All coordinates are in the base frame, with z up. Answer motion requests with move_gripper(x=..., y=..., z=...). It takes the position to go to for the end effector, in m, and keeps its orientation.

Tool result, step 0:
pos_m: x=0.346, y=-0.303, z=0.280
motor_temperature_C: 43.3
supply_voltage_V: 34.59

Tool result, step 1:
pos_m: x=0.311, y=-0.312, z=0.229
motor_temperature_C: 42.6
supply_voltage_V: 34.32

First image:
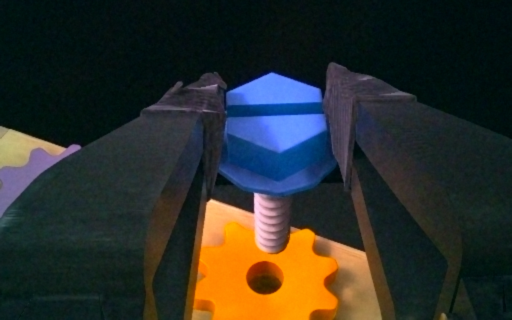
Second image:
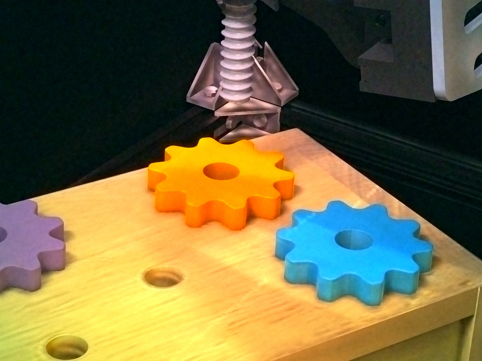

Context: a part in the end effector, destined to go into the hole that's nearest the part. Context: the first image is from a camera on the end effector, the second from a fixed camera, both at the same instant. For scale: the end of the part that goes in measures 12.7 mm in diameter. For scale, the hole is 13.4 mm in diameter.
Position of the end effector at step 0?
x=0.346, y=-0.303, z=0.280
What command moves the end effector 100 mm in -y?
move_gripper(x=0.311, y=-0.412, z=0.229)
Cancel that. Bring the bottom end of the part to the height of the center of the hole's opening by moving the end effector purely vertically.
move_gripper(x=0.311, y=-0.312, z=0.198)
